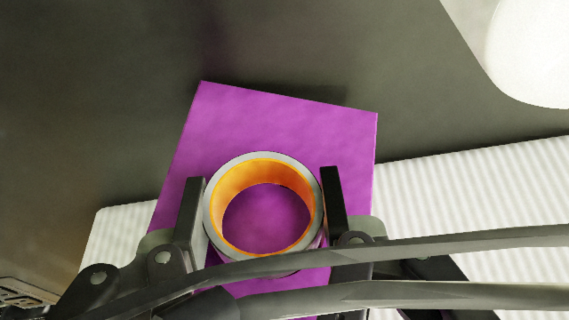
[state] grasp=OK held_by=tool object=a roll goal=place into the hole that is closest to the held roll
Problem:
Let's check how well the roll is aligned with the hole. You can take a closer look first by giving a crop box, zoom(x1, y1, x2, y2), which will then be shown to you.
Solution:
zoom(160, 100, 380, 320)
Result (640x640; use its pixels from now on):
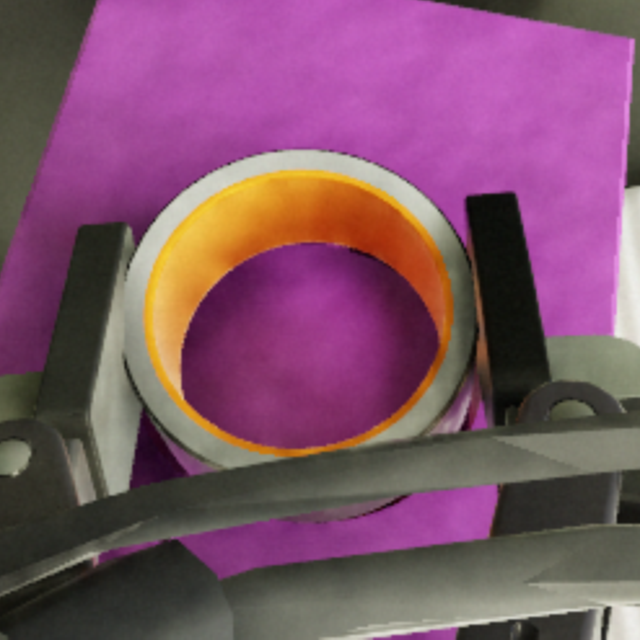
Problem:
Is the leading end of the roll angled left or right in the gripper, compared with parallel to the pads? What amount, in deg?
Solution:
Left, 2°
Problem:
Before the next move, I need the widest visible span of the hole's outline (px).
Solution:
357 px
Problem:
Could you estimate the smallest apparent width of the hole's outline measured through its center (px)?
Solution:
318 px
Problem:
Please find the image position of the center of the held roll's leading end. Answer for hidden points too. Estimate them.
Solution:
(310, 361)
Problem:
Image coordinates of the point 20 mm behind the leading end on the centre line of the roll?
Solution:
(305, 314)
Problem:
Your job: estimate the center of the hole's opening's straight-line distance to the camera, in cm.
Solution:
19.9 cm
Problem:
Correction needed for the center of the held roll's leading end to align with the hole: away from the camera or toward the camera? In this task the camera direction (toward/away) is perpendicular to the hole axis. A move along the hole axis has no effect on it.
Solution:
Away
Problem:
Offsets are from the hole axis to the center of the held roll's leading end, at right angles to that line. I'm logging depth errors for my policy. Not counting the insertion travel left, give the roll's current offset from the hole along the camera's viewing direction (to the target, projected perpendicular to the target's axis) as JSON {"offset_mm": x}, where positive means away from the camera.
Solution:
{"offset_mm": -3.2}
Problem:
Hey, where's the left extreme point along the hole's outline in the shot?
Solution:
(131, 327)
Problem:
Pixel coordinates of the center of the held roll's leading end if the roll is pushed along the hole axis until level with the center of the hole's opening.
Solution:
(309, 371)
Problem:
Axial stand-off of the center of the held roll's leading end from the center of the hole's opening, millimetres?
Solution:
3.4 mm
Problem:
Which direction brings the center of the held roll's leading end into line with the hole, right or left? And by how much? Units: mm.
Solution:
Left, 0.5 mm
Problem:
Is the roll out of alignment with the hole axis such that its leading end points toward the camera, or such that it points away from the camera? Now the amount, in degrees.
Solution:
Away, 7°
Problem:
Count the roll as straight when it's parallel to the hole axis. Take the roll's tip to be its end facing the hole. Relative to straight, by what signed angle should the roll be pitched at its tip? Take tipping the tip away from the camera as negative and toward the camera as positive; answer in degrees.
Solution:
+7°
